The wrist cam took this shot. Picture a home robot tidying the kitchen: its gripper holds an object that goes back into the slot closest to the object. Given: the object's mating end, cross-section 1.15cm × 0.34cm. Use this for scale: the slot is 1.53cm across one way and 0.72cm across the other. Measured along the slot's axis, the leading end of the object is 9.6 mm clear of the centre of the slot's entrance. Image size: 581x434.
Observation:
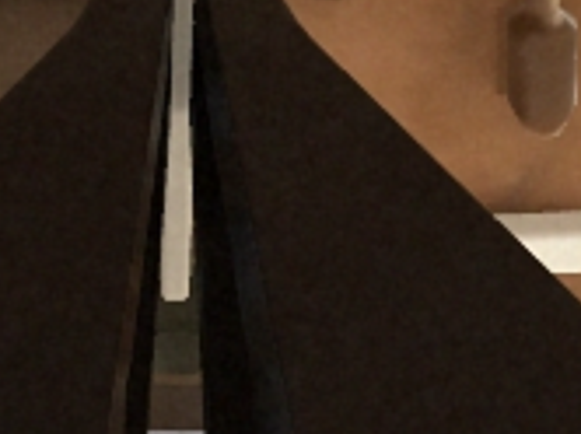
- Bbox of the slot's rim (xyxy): [146, 262, 204, 374]
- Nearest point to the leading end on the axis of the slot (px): (177, 262)

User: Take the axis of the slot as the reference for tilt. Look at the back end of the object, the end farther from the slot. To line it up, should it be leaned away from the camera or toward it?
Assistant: Toward it

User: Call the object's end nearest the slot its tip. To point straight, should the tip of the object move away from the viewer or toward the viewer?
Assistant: away
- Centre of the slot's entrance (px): (177, 315)
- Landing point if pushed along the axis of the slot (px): (173, 317)

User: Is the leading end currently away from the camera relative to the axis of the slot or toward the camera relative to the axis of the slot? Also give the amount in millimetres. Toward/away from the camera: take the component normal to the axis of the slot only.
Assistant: Toward, 0.2 mm
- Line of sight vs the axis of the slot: 37 deg
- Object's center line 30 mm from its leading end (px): (179, 61)
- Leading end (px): (174, 263)
